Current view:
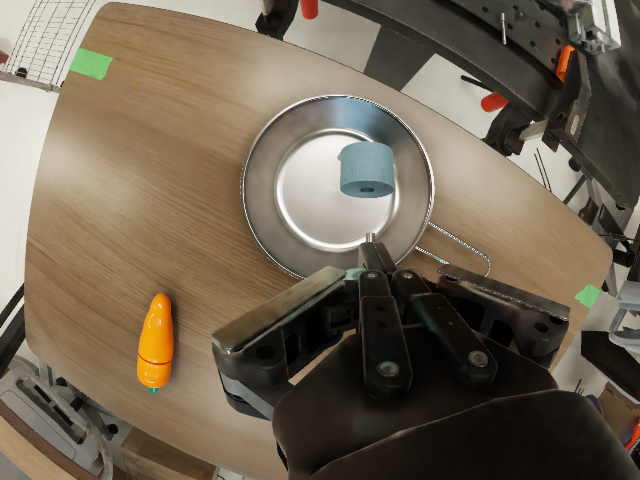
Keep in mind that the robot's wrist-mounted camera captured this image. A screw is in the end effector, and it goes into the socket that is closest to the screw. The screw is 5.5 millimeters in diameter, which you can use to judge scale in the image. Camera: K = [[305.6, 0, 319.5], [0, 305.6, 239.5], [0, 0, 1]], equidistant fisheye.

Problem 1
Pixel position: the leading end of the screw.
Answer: (370, 233)
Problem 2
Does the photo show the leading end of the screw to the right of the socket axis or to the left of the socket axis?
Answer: right
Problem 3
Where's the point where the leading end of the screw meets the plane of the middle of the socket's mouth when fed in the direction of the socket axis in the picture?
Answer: (370, 190)
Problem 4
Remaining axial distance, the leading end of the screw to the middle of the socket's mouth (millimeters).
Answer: 25.5 mm
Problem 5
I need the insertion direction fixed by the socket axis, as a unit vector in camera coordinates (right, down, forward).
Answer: [0.04, -0.98, 0.17]
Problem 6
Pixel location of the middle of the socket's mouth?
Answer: (367, 190)
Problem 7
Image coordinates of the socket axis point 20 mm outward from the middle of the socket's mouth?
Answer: (366, 223)
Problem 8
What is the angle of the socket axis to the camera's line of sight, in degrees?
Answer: 70.6
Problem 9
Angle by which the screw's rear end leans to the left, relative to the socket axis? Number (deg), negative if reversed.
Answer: -3.6
